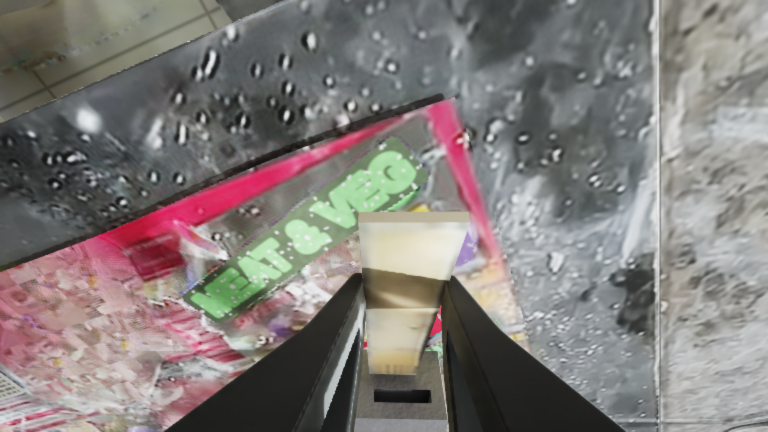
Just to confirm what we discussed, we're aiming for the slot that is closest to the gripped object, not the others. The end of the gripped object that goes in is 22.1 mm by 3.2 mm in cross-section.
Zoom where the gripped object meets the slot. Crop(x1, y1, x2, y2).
crop(260, 162, 530, 432)
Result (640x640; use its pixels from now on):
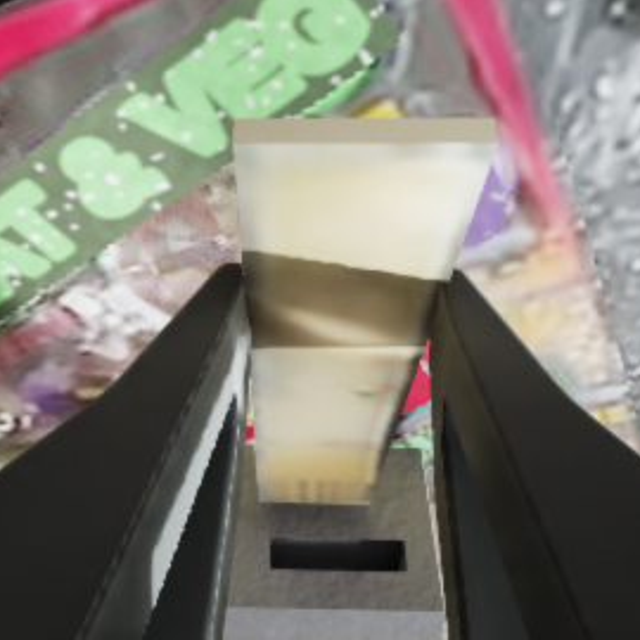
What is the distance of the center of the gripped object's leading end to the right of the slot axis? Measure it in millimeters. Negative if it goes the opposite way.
-5.6
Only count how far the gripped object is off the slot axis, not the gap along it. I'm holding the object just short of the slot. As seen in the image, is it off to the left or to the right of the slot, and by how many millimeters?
To the left, 5.6 mm
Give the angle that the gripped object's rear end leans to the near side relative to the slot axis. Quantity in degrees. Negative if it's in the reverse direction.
25
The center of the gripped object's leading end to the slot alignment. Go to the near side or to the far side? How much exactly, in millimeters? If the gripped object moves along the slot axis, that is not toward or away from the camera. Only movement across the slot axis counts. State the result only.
near side, 11.0 mm
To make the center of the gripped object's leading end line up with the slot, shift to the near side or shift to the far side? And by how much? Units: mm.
near side, 11.0 mm
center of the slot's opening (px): (338, 554)
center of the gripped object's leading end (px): (314, 496)
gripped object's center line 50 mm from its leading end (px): (322, 418)
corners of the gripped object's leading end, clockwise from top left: (259, 485), (369, 489), (369, 506), (258, 502)
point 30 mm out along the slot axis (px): (349, 445)
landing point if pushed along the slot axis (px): (313, 501)
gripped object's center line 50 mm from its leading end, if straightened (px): (329, 304)
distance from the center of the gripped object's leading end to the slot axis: 12.3 mm
